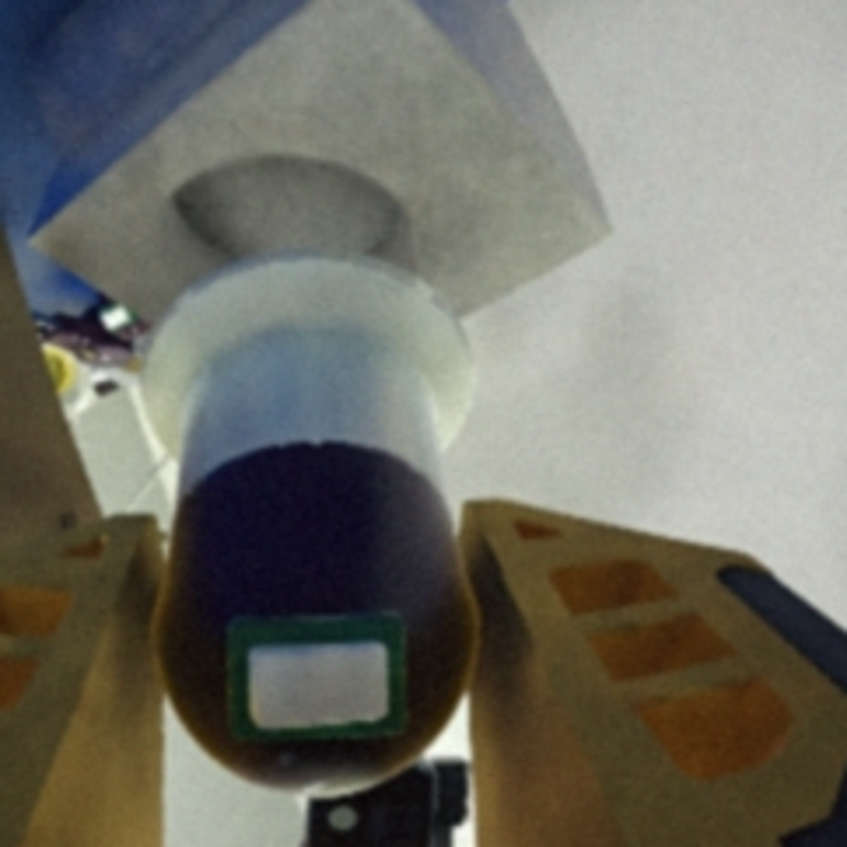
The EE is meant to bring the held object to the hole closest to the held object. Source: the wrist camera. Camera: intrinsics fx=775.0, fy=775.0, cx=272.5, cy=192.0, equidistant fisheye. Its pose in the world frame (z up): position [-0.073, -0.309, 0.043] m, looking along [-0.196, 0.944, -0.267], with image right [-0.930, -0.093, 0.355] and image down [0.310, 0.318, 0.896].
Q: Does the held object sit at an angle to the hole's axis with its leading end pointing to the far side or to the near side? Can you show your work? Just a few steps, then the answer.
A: If it were straight, the held object would be seen about 56° from end-on
It's seen about 40° from end-on
Its rear end leans 56 - 40 = 16° to the near side, so its leading end points to the far side
Answer: far side

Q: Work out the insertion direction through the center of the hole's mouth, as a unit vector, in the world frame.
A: [-0.40, 0.49, -0.77]

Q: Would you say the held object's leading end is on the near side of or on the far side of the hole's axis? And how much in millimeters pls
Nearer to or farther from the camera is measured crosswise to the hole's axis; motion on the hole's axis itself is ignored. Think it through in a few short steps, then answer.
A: Leading end at (307, 389), hole at (284, 260)
Gap along the axis ≈ 33.5 mm
Pushed straight in, it lands at (312, 229)
Its miss has a component of 31.6 px to the near side
Scale that way ≈ 3.91 px/mm
Offset = 31.6 / 3.91 = 8.1 mm
Answer: near side, 8.1 mm

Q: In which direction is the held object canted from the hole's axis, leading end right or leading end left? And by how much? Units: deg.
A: left, 2°

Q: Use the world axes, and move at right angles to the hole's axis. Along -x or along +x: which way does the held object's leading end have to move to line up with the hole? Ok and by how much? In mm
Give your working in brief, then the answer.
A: Move right ≈ -4.8 mm, along [-0.91, -0.11, 0.40]
Move to the far side ≈ 8.1 mm, along [0.11, 0.87, 0.49]
x: -4.8 × -0.91 + 8.1 × 0.11 = 5.3 mm
Answer: +x, 5.3 mm

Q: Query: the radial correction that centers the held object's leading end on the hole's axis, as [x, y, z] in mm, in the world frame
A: [5.3, 7.5, 2.0]

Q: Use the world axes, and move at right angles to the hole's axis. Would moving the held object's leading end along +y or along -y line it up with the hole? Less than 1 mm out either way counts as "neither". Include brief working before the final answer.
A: Move right ≈ -4.8 mm, along [-0.91, -0.11, 0.40]
Move to the far side ≈ 8.1 mm, along [0.11, 0.87, 0.49]
y: -4.8 × -0.11 + 8.1 × 0.87 = 7.6 mm
Answer: +y

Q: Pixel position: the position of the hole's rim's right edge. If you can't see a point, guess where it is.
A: (418, 265)

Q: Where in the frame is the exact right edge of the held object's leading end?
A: (470, 389)

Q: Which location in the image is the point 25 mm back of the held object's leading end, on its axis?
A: (312, 519)

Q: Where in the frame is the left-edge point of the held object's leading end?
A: (141, 383)

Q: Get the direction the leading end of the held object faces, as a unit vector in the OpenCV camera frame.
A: [0.01, -0.43, 0.90]
